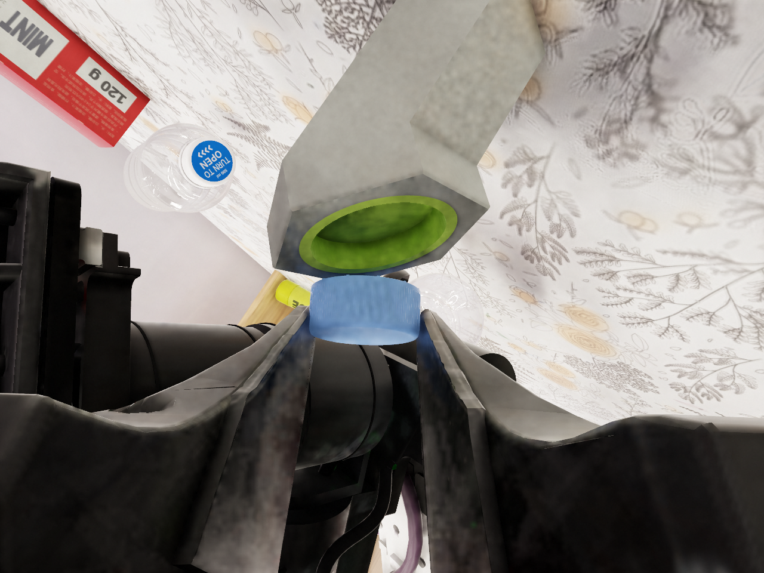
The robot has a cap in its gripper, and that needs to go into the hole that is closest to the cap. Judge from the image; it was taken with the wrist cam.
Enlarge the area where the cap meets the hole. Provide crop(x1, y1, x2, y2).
crop(250, 160, 500, 410)
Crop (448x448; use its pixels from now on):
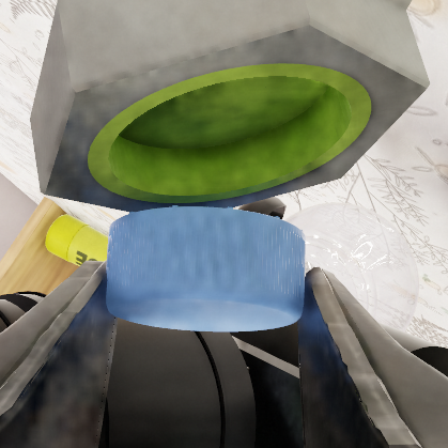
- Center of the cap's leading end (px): x=207, y=234
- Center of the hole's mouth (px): x=231, y=142
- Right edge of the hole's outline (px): x=351, y=116
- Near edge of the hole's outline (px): x=221, y=82
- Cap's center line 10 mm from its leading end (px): x=204, y=293
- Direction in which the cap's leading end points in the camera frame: [0.04, -0.96, 0.28]
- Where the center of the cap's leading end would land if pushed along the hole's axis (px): x=202, y=211
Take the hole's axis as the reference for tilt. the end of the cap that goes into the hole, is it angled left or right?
right
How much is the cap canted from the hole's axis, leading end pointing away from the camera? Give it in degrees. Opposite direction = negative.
-4
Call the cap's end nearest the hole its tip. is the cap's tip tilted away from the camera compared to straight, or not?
no
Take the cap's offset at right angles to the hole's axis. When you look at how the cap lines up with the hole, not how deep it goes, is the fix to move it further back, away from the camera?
No
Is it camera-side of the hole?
No.
